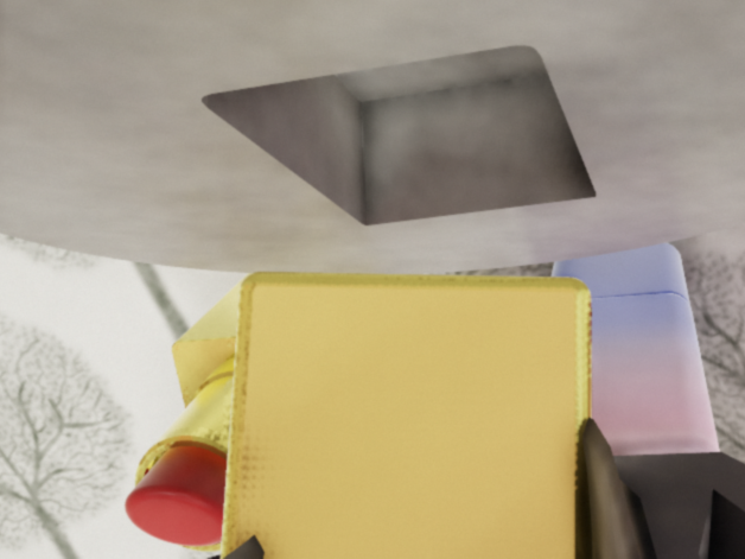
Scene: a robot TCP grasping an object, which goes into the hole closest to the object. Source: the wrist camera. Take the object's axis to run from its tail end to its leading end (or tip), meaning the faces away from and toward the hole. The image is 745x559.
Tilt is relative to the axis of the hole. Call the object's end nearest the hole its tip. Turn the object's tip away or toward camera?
away

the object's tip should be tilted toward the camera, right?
no

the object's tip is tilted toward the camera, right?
yes

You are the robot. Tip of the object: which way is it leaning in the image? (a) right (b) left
a

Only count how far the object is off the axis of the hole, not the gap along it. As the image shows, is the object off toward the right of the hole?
No
